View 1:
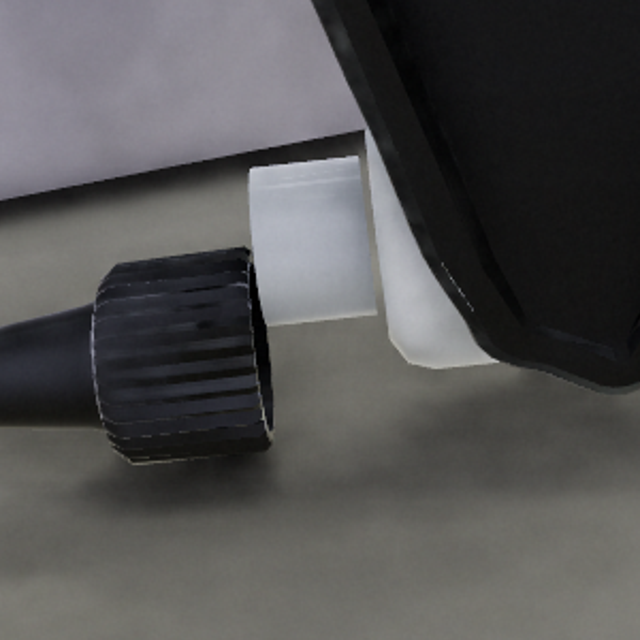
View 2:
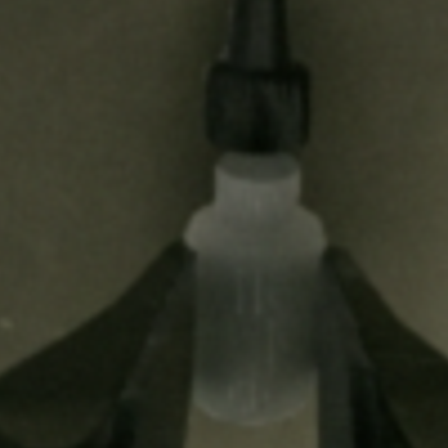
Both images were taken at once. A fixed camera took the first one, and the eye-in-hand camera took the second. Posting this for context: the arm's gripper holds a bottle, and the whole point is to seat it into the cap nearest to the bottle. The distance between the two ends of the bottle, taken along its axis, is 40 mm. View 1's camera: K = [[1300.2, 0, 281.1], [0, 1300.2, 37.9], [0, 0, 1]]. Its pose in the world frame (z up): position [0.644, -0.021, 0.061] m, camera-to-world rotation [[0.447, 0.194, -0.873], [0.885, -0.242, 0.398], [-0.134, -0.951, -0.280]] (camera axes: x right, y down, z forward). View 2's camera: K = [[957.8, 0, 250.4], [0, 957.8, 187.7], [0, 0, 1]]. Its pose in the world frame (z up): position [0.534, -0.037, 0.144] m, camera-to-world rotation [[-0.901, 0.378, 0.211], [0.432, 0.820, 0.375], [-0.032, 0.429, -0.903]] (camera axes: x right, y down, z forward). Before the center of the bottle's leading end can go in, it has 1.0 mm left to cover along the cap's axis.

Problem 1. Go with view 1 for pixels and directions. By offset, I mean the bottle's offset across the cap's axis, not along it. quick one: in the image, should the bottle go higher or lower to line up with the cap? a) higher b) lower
b
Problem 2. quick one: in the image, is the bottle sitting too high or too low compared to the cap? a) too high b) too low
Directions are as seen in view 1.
a
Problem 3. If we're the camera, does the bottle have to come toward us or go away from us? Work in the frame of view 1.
away from us
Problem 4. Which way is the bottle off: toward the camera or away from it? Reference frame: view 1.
Toward the camera, 3.2 mm.
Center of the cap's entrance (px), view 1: (261, 345)
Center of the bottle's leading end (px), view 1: (259, 246)
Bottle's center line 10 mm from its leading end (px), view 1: (391, 231)
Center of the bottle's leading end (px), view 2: (258, 164)
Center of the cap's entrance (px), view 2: (256, 136)
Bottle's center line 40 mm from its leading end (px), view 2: (249, 389)
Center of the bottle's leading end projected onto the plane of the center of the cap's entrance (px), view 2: (258, 158)
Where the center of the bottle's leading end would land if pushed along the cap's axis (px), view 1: (246, 248)
